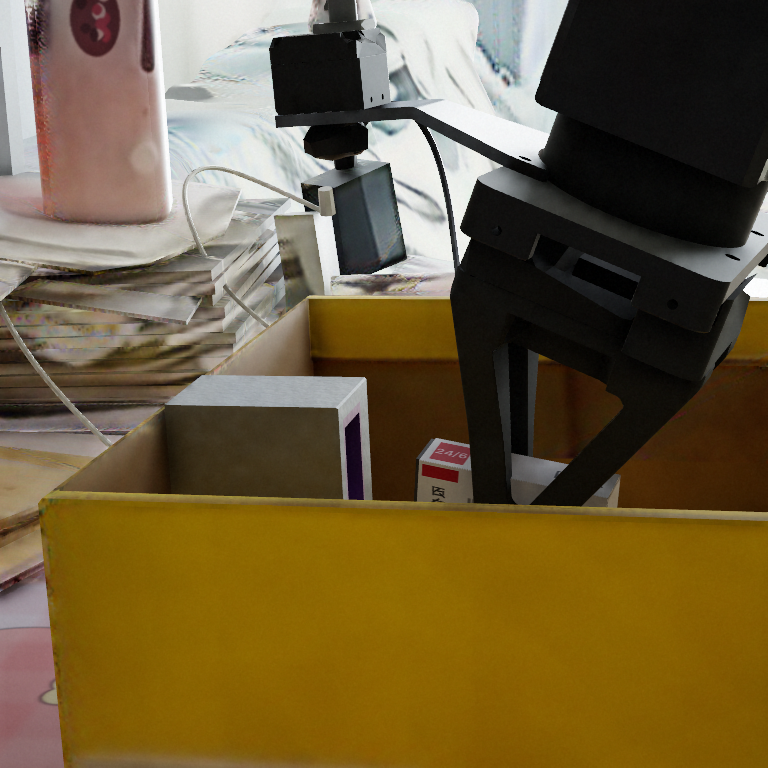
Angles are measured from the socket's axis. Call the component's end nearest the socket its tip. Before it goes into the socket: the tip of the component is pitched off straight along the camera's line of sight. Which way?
Away from the lens
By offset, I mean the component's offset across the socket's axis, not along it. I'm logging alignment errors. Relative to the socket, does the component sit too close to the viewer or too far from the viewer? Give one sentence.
It sits too close to the viewer.
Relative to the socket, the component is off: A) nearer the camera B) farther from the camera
A
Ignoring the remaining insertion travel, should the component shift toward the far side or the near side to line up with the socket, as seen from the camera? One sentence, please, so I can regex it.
It should shift toward the far side.
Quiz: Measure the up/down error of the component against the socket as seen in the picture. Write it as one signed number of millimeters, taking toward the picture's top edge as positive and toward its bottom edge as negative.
-6 mm
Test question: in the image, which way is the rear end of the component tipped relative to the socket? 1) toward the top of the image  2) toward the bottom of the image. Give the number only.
2
